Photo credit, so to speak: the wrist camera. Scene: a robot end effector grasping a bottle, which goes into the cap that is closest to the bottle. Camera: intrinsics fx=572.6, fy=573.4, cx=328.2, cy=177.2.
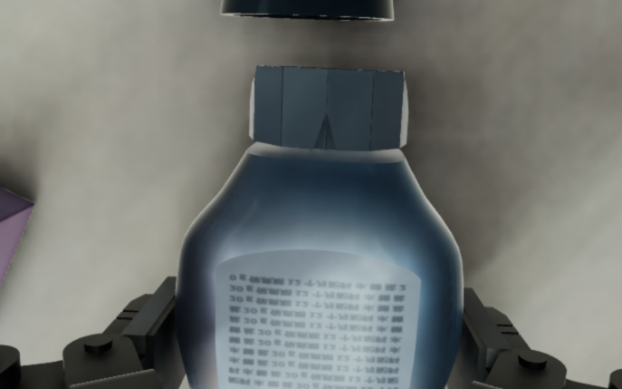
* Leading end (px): (330, 67)
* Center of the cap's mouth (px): (308, 17)
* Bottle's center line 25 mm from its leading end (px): (325, 179)
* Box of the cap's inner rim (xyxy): [232, 14, 383, 20]
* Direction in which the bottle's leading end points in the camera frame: [0.05, -0.98, -0.19]
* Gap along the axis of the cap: 11 mm
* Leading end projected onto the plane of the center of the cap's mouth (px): (332, 17)
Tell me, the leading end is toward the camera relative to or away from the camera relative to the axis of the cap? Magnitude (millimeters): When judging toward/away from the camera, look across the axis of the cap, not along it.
Hard to tell from this view: probably between 28 mm toward and 2 mm away. A closer look or another angle would help.
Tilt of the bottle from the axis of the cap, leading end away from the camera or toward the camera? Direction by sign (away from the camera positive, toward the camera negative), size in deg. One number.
3
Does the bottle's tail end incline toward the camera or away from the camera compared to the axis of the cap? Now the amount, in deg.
3° toward
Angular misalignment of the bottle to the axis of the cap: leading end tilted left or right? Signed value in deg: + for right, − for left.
1
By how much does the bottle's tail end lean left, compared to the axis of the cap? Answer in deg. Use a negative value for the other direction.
1
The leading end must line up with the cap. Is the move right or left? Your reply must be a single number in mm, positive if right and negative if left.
-5
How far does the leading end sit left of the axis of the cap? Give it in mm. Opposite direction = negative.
-5
